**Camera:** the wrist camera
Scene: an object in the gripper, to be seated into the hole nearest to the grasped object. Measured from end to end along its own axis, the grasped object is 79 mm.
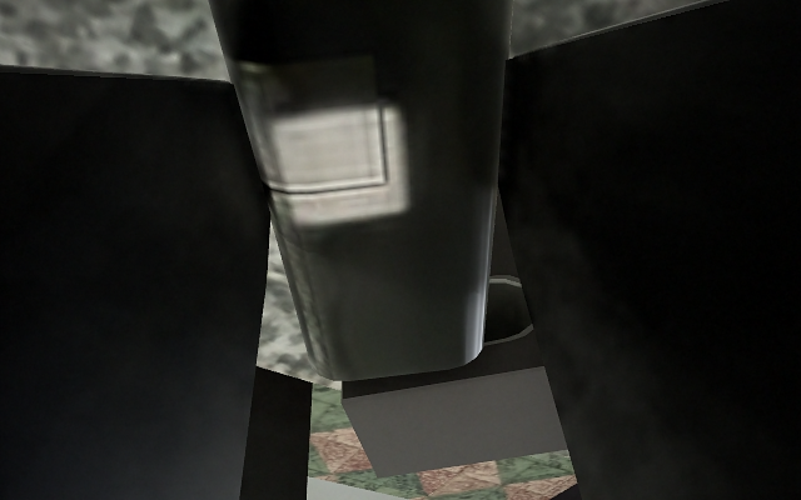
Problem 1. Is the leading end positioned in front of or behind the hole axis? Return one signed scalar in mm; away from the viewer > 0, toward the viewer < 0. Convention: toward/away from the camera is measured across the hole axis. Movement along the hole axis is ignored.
-11.2
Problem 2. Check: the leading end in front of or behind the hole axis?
in front
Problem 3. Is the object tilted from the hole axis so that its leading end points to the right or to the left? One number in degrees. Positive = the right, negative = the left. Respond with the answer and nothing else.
-8
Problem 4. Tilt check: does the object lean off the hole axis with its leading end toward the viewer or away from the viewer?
away
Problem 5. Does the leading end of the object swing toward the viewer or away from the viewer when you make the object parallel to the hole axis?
toward
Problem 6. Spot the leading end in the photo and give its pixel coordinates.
[396, 343]
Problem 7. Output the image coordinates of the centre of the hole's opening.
[459, 314]
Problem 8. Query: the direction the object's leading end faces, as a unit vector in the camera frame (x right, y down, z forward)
[0.06, 0.72, 0.70]
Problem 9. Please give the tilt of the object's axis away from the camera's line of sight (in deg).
37
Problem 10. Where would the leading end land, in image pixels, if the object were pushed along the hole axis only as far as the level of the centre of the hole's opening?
[410, 386]
